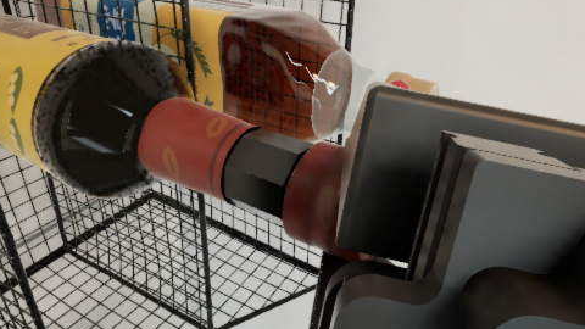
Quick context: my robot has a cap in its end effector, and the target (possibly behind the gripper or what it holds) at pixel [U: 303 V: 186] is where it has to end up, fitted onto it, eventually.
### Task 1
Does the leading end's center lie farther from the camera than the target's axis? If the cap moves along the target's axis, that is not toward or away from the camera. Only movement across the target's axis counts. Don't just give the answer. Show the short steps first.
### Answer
Leading end at (307, 188), target at (303, 186)
Gap along the axis ≈ 0.4 mm
Pushed straight on, it lands at (306, 187)
Its miss has a component of 3.1 px farther from the camera
Scale that way ≈ 1.29 px/mm
Offset = 3.1 / 1.29 = 2.4 mm
Answer: yes

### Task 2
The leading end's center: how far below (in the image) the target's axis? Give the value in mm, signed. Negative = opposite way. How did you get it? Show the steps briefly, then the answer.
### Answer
Leading end at (307, 188), target at (303, 186)
Gap along the axis ≈ 0.4 mm
Pushed straight on, it lands at (306, 187)
Its miss has a component of 0.4 px down in the image
Scale that way ≈ 3.23 px/mm
Offset = 0.4 / 3.23 = 0.1 mm
Answer: 0.1
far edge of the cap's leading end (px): (324, 194)
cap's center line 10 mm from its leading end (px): (335, 198)
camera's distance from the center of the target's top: 12.5 cm
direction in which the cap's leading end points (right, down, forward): [-0.86, -0.24, 0.44]
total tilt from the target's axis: 1°
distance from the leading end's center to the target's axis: 2.4 mm
